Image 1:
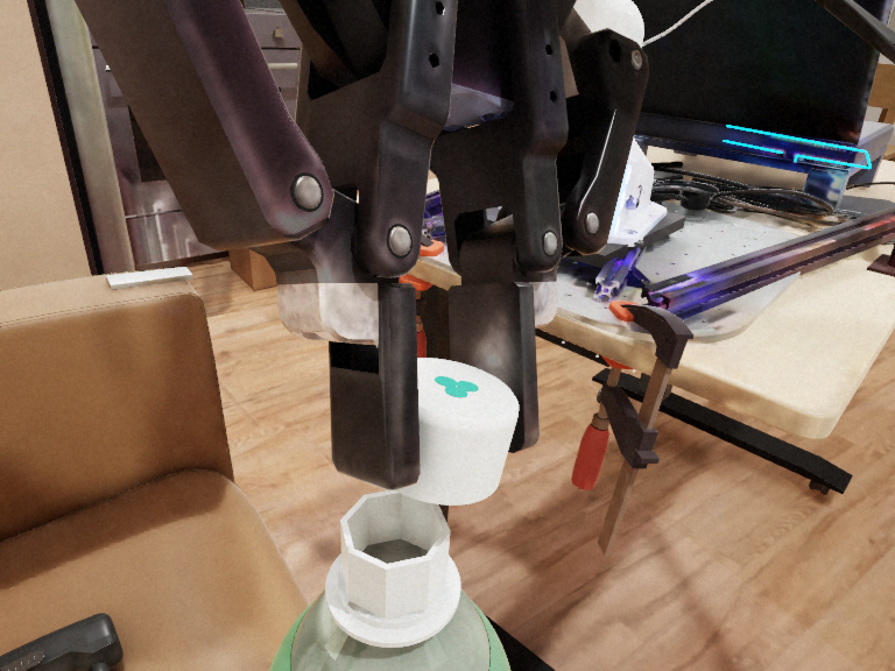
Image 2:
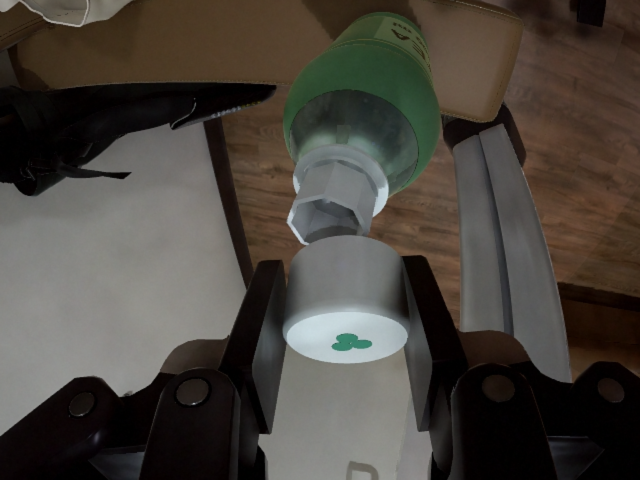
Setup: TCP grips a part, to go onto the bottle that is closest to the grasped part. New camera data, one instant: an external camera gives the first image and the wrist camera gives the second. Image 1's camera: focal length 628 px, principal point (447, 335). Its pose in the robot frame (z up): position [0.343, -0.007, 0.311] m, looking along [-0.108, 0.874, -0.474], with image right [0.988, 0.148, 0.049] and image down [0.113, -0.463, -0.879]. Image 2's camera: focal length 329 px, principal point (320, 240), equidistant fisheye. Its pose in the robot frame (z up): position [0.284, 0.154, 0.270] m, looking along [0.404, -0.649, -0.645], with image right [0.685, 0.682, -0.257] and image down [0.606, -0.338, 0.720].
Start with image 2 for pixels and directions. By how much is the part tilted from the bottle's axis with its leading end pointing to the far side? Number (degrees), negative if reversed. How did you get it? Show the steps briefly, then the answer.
Leading end at (347, 275)
10 mm back along its center line: (347, 308)
If it were straight, that would be at (338, 307)
The difference has a component of 1.0 px to the near side
At about 2.08 px/mm, that's 1.0 / 2.08 = 0.5 mm
Its tail end leans asin(0.5 / 10) = 3° that way, so its leading end points to the far side
=> +3
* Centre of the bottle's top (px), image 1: (395, 525)
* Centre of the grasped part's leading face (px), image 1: (433, 462)
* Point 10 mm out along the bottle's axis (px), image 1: (396, 491)
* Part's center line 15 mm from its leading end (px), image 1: (447, 402)
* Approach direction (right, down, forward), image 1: [-0.05, 0.88, 0.47]
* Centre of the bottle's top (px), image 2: (326, 227)
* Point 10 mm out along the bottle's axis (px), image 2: (317, 253)
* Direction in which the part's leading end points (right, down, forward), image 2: [0.04, -0.73, 0.68]
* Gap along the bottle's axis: 14.4 mm
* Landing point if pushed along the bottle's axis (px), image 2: (357, 235)
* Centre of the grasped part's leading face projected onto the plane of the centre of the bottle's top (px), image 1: (430, 511)

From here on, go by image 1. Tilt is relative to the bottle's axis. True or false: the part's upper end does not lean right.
false

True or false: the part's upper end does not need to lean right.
true
